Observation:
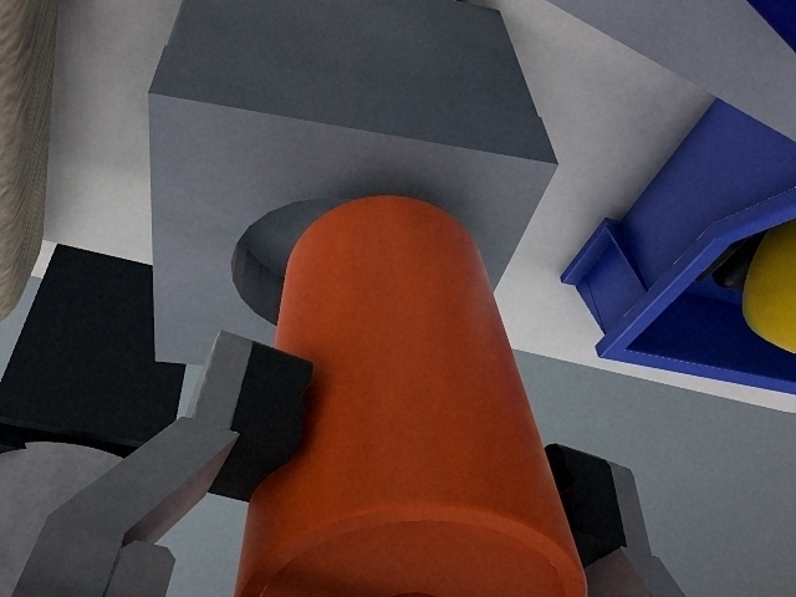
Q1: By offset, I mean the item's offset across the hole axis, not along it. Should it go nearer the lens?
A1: No

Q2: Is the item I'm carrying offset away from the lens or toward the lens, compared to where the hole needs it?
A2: It's offset toward the lens.

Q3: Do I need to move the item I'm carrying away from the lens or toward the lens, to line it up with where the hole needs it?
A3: I need to move it away from the lens.

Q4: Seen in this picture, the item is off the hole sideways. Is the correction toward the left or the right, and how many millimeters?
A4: Toward the left, 13.6 mm

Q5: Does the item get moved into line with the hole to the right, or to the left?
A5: left

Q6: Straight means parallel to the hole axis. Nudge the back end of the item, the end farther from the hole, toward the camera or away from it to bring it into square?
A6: Away from it

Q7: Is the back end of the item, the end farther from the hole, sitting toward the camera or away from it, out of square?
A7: Toward the camera
